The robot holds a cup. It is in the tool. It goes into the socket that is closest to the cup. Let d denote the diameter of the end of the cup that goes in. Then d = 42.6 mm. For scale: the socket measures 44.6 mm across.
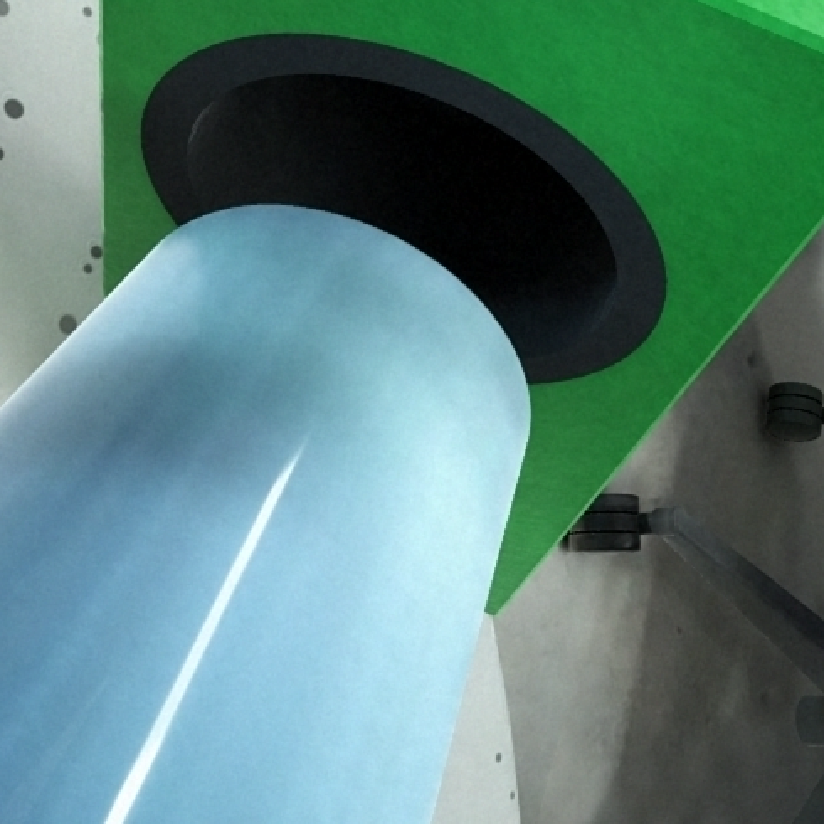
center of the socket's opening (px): (399, 233)
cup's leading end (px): (332, 367)
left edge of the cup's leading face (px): (141, 276)
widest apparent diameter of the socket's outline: 454 px
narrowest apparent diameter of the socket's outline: 245 px
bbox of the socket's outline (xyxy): [187, 74, 616, 360]
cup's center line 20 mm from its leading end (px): (236, 539)
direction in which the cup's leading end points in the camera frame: [0.23, -0.57, 0.79]
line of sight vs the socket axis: 58 degrees
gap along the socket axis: 16 mm
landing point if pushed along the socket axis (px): (393, 228)

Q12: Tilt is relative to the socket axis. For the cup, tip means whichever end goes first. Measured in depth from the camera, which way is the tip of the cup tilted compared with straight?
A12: Away from the camera

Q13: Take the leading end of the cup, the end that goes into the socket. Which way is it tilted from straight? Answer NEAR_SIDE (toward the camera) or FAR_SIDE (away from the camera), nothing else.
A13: FAR_SIDE

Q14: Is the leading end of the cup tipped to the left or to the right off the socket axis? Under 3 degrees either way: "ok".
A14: right

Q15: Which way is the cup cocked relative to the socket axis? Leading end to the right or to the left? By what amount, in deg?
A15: 4 degrees right

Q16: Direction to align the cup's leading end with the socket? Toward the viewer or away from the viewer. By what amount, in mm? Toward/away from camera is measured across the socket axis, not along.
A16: 1 mm away

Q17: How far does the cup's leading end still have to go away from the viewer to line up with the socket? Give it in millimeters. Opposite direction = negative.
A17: 1
